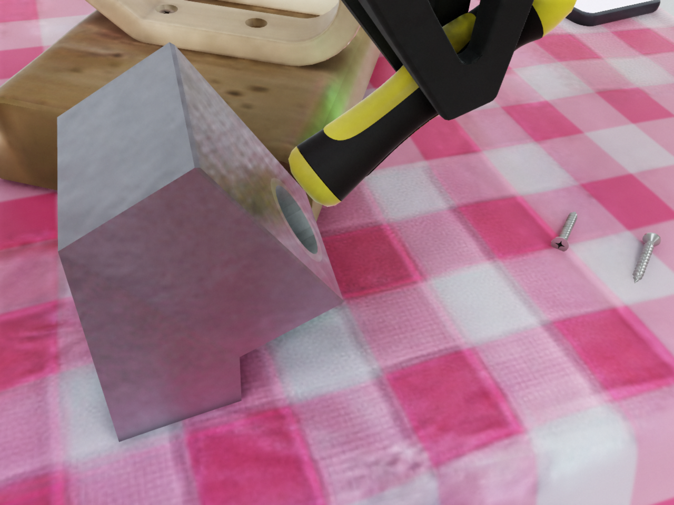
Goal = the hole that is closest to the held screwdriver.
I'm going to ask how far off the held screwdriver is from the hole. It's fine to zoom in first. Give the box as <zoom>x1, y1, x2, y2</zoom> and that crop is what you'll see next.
<zoom>250, 0, 550, 300</zoom>
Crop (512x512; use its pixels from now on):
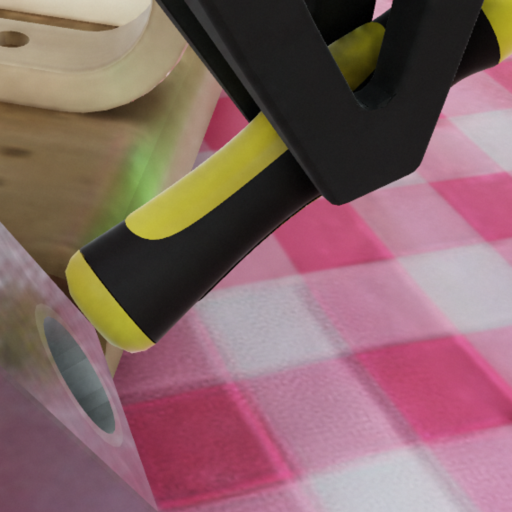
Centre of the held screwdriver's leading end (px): (91, 318)
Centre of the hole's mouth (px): (80, 375)
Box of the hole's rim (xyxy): [43, 316, 115, 433]
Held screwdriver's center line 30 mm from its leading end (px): (246, 191)
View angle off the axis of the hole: 77°
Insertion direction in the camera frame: [-0.86, 0.47, 0.20]
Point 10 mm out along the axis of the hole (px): (138, 342)
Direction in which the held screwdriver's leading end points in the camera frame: [-0.78, 0.62, 0.12]
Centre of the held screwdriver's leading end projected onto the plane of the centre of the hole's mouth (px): (67, 332)
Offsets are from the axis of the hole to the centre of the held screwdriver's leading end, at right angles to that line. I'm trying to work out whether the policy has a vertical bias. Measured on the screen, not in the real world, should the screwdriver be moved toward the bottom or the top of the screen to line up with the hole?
Bottom
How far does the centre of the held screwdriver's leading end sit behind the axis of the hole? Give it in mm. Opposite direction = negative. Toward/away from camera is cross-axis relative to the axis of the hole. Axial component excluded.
7
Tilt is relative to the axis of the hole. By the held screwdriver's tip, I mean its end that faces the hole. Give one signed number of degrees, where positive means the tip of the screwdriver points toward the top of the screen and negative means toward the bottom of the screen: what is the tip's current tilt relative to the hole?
-9
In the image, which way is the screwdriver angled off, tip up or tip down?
Tip down
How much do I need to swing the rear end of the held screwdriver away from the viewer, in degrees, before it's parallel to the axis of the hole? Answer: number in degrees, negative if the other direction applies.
-6
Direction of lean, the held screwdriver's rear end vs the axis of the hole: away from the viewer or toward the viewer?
Away
